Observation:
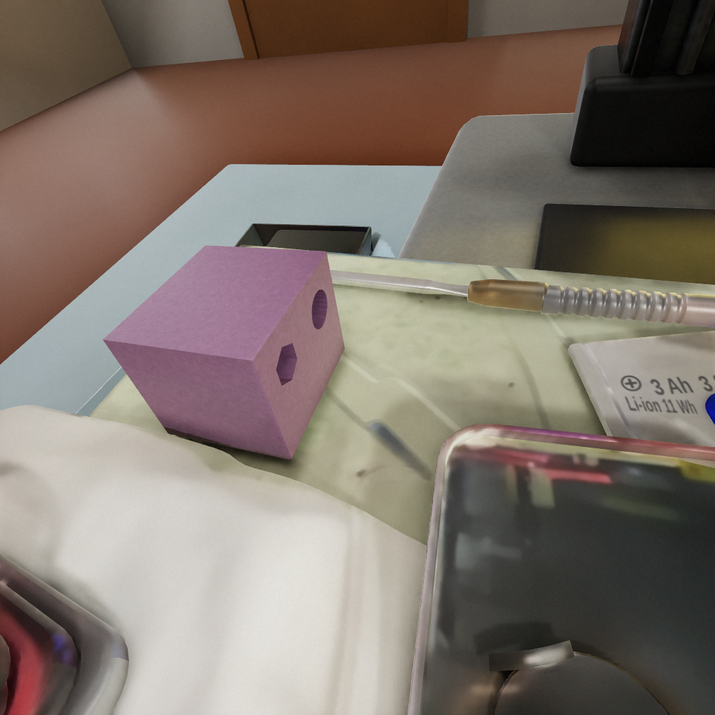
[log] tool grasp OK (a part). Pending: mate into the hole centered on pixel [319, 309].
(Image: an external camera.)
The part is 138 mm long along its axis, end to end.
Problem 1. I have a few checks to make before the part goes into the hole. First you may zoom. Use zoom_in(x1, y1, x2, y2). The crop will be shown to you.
zoom_in(260, 110, 600, 450)
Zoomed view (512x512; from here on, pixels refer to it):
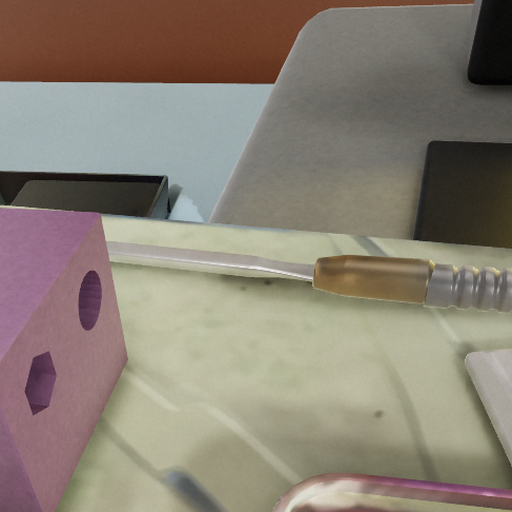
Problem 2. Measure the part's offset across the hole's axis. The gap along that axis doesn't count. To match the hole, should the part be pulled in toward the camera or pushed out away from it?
Pulled in
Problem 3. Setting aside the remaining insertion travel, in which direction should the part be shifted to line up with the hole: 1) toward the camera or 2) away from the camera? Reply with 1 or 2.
1
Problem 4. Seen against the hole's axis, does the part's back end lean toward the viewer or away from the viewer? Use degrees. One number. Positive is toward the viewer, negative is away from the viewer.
1
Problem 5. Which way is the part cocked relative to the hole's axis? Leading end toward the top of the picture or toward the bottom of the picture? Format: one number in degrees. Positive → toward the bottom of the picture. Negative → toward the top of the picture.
0
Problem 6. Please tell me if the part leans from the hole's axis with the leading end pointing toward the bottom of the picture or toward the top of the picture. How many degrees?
0°
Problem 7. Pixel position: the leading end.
(314, 273)
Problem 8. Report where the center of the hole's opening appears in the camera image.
(90, 300)
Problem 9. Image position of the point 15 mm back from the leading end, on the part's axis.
(398, 279)
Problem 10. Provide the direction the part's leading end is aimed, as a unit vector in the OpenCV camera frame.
[-0.94, -0.12, 0.31]
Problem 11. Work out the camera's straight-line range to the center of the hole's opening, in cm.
13.0 cm
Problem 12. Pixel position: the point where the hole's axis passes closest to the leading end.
(306, 321)
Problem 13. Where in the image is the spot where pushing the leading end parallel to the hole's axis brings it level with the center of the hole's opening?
(107, 258)
